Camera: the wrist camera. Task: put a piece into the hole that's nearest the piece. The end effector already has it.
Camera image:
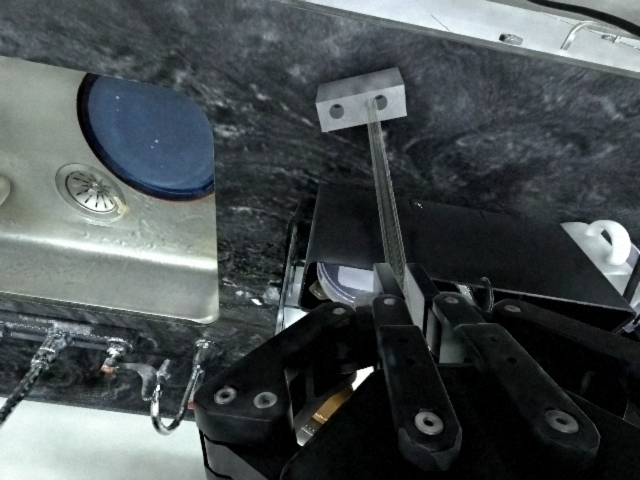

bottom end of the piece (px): [370, 103]
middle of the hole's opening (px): [379, 102]
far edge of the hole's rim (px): [381, 110]
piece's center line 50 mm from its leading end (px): [375, 136]
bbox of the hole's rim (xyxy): [372, 94, 387, 110]
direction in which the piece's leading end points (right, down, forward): [0.02, -0.74, 0.67]
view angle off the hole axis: 20 degrees
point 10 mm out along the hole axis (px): [380, 107]
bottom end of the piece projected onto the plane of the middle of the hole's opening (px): [370, 101]
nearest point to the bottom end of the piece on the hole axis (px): [380, 104]

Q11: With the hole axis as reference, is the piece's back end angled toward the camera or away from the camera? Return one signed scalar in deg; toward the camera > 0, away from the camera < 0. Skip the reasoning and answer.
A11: -7

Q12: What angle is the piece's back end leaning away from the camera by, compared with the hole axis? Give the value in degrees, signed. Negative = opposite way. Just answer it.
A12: +7

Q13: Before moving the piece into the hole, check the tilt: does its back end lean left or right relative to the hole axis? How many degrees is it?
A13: 0 degrees

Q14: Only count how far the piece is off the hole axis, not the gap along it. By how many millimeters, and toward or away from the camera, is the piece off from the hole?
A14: 2.9 mm toward the camera.

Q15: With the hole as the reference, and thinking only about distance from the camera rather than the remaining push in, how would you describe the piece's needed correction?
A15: Further from the camera
